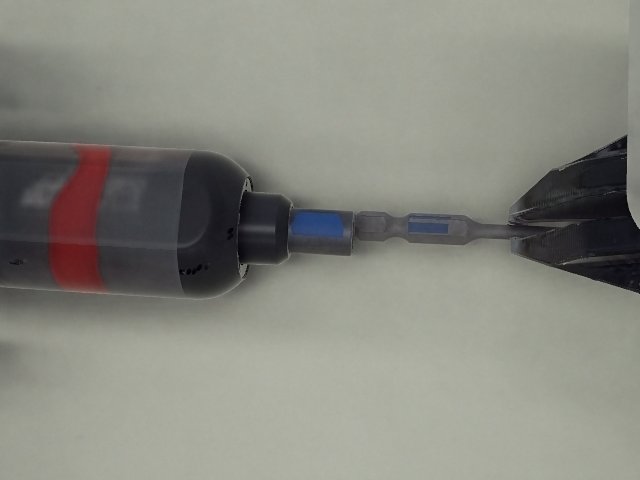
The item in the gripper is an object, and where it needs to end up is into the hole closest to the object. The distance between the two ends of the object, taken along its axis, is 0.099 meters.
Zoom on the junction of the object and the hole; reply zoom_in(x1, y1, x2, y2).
zoom_in(300, 160, 470, 330)
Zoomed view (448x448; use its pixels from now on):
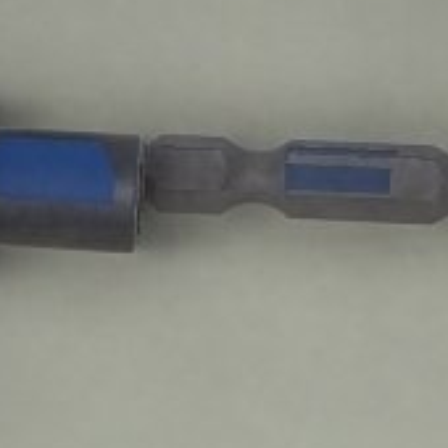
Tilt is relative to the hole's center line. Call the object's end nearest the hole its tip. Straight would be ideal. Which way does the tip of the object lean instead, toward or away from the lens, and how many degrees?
Away from the lens, 4°
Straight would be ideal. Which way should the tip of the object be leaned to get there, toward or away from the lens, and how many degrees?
Toward the lens, 4°
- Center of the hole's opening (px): (140, 193)
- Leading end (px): (147, 172)
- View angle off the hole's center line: 88°
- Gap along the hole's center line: 0.4 mm
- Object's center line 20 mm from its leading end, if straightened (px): (372, 185)
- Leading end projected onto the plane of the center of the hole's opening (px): (143, 172)
